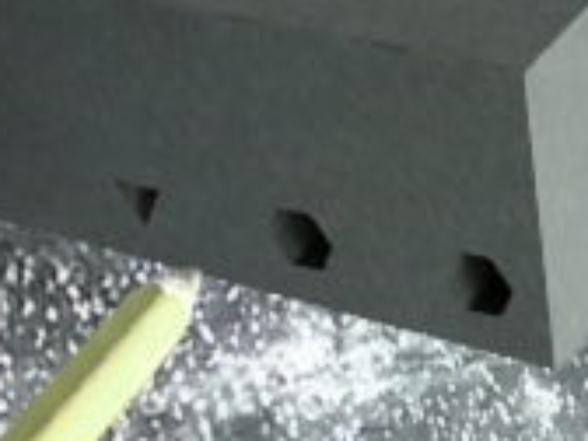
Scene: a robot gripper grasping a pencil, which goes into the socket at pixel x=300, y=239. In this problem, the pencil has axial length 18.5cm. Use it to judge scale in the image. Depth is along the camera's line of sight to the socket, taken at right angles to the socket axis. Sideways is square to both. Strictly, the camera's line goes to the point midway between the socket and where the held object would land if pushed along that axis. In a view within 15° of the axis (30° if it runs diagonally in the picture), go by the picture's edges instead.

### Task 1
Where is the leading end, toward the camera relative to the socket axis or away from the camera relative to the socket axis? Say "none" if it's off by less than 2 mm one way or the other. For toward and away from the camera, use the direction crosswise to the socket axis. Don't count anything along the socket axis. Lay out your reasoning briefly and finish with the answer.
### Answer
Leading end at (194, 271), socket at (300, 239)
Gap along the axis ≈ 22.3 mm
Pushed straight in, it lands at (293, 176)
Its miss has a component of 39.6 px toward the camera
Scale that way ≈ 4.86 px/mm
Offset = 39.6 / 4.86 = 8.1 mm
So: toward
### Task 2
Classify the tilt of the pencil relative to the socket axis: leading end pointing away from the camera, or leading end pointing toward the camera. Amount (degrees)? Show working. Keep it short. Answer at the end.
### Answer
If it were straight, the pencil would be seen about 53° from end-on
It's seen about 38° from end-on
Its rear end leans 53 - 38 = 15° toward the camera, so its leading end points away from the camera
So: away, 15°
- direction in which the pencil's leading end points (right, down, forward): [0.32, -0.46, 0.83]
